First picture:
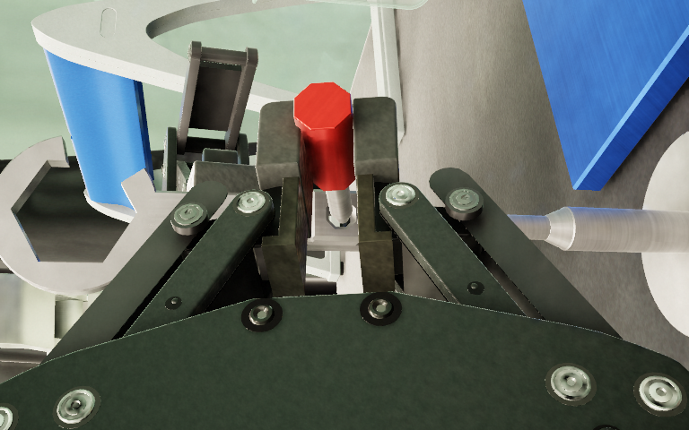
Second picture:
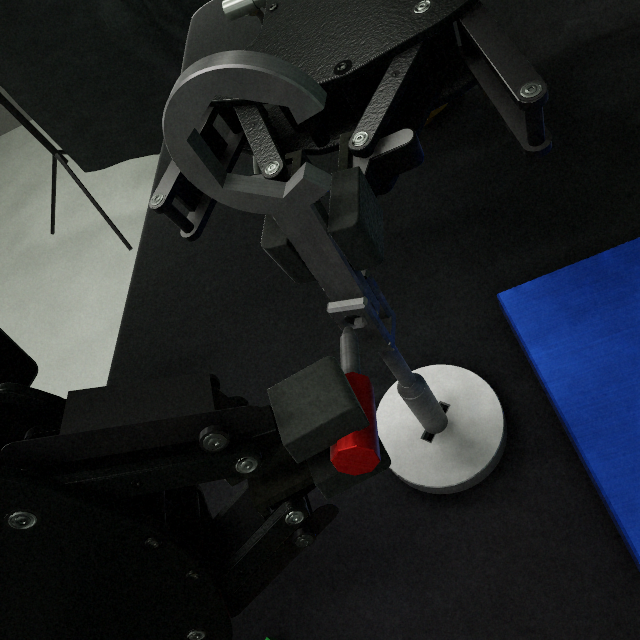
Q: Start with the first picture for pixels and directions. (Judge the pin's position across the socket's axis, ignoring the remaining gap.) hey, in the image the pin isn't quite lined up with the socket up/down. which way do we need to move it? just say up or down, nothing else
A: up
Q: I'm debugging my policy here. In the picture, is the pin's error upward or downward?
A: Downward
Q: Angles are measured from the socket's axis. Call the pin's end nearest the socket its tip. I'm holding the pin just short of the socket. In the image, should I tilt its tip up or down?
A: Up
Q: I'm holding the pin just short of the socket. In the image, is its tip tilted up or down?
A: Down
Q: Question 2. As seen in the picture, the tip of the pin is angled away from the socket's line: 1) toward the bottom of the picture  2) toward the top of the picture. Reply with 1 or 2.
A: 1
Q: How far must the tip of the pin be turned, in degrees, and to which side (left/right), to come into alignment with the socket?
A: 15.6 degrees, left
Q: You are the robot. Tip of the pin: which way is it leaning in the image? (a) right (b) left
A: a
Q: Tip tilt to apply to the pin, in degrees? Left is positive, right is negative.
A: +15.6°
